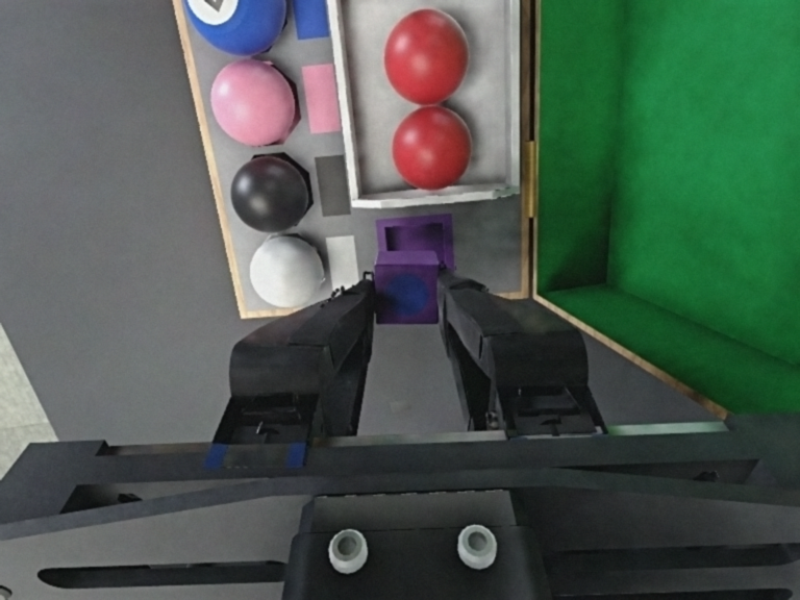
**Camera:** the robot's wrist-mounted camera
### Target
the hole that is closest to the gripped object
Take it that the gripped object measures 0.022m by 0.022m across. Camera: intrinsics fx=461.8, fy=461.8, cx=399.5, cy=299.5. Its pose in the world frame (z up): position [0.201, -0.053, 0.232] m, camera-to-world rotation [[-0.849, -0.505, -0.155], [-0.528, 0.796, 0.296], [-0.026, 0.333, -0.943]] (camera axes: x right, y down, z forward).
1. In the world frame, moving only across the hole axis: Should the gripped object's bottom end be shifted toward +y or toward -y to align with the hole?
-y
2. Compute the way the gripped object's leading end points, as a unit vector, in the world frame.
[0.00, 0.03, -1.00]
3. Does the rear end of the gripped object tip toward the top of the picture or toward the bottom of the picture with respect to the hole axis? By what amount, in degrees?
up, 1°
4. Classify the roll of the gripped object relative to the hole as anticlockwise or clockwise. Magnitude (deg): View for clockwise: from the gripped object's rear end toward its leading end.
clockwise, 3°
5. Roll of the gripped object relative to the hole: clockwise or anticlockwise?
clockwise
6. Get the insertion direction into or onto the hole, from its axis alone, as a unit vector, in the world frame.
[0.00, 0.00, -1.00]
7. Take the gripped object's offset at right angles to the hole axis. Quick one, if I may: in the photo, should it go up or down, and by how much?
Up, 4.6 mm
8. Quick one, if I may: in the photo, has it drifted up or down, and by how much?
Down, 4.6 mm
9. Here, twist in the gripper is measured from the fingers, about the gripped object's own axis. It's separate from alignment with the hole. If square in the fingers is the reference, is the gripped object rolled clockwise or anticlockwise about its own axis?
clockwise
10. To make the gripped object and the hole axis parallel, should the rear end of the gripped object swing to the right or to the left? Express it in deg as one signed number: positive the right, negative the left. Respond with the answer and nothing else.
-1
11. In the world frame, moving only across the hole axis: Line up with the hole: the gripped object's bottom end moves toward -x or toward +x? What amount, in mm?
-x, 0.8 mm
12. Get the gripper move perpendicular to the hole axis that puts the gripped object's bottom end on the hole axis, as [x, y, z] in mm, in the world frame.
[-0.8, -5.9, 0.0]
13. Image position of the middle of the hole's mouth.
(416, 253)
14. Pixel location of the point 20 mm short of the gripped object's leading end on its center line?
(406, 293)
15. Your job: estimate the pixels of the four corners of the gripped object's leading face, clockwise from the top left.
(377, 250), (435, 250), (434, 304), (379, 305)
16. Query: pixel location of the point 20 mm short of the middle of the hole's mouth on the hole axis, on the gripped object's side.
(416, 266)
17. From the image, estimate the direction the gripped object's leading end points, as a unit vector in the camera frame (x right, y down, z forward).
[0.01, -0.31, 0.95]
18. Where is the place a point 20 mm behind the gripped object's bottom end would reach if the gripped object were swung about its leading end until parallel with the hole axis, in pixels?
(405, 294)
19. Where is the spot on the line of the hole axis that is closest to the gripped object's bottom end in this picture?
(416, 266)
